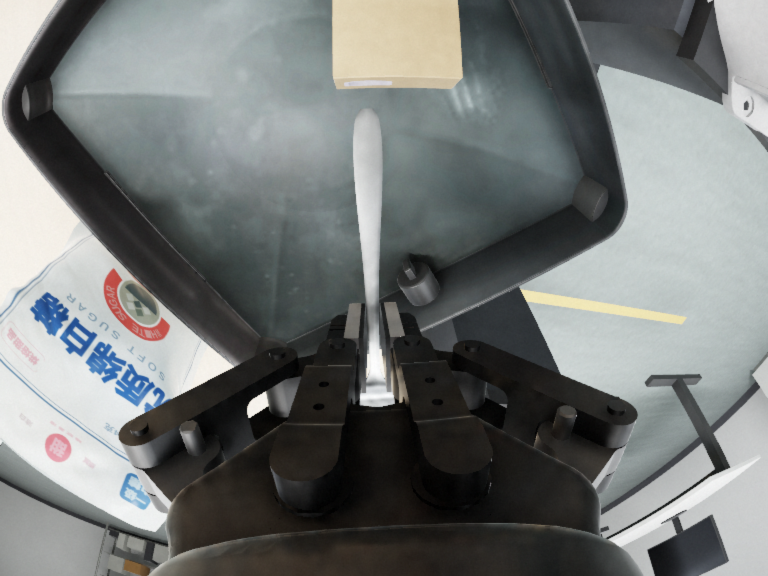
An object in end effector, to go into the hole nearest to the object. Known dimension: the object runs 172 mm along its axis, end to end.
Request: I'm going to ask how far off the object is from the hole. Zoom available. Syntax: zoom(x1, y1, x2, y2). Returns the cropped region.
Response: zoom(290, 50, 450, 210)
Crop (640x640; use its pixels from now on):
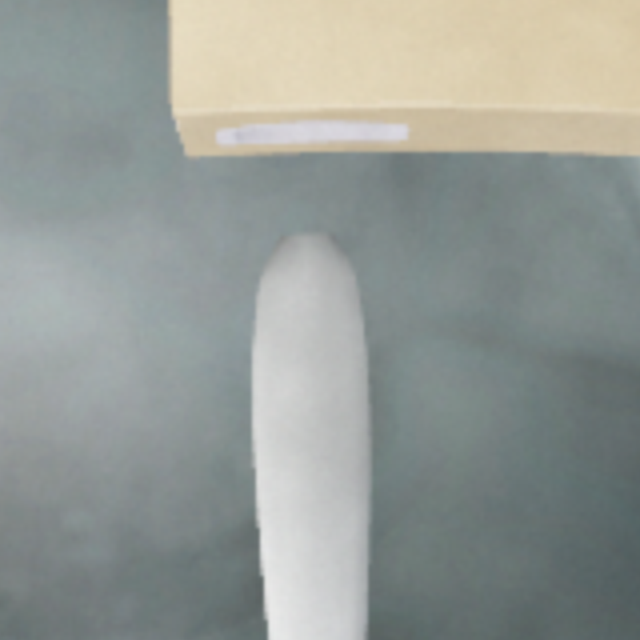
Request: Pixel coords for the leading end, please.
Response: x=306, y=234
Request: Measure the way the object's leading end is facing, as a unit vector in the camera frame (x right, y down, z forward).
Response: [-0.02, -0.93, -0.37]
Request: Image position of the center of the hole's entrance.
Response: x=312, y=132
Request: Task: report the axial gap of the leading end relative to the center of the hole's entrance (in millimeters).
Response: 11.4 mm
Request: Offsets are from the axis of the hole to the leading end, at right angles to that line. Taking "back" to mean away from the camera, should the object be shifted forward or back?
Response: back
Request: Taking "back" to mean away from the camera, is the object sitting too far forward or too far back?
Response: too far forward
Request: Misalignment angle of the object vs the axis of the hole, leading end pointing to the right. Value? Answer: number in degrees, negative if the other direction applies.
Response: 0
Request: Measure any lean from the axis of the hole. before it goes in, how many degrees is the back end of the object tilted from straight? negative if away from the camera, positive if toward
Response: -5°
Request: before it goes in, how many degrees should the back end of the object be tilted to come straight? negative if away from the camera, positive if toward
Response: +5°
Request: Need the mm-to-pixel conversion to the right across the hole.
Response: 10.4
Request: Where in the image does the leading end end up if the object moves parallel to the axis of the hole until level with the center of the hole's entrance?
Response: x=304, y=120
